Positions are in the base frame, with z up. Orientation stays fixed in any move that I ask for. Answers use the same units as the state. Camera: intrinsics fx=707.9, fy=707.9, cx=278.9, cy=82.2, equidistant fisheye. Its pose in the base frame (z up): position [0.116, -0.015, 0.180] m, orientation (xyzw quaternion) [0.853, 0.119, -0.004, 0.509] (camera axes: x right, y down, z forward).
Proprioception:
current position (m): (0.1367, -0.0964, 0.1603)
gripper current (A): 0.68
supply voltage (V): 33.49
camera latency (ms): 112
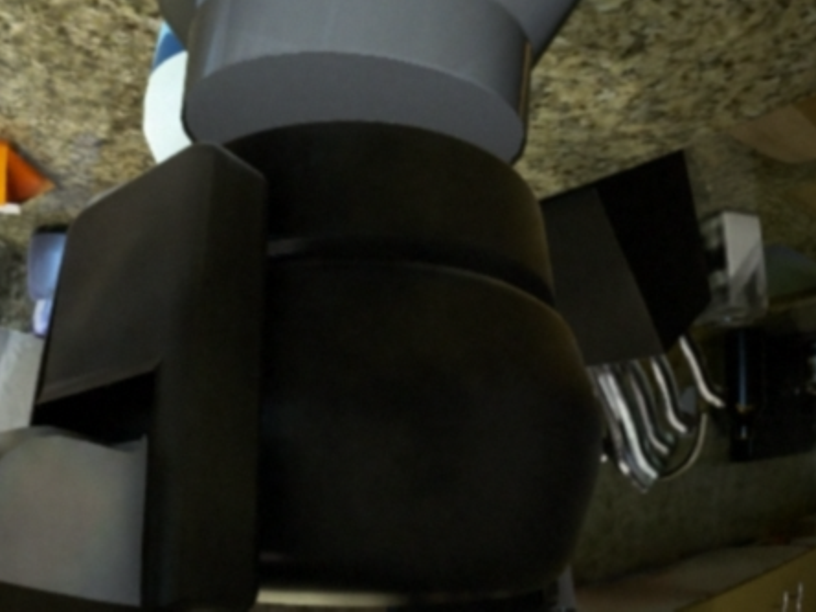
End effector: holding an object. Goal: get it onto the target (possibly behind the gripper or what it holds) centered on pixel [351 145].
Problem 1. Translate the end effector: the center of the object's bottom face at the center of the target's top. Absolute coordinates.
(0.1345, -0.0908, 0.1501)

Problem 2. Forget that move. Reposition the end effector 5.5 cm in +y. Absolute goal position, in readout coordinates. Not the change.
(0.1367, -0.0414, 0.1603)
